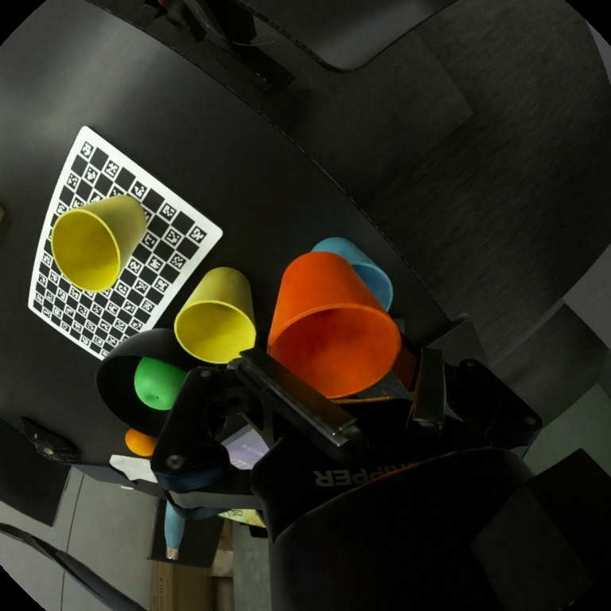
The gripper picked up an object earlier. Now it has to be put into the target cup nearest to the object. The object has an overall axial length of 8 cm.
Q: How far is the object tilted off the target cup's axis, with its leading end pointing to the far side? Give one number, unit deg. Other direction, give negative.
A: -0.5
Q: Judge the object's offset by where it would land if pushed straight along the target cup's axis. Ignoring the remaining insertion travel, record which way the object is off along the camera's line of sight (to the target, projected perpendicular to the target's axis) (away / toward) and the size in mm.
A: Toward, 32.4 mm
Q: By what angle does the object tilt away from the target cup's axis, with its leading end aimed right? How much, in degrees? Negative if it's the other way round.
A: 1.3
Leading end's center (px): [318, 283]
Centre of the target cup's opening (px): [351, 302]
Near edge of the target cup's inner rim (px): [340, 267]
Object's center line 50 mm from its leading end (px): [327, 324]
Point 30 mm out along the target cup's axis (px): [359, 324]
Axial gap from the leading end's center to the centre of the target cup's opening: 5.2 mm
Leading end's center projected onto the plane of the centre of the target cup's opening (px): [317, 280]
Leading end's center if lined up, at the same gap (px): [352, 305]
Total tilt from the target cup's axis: 1.3°
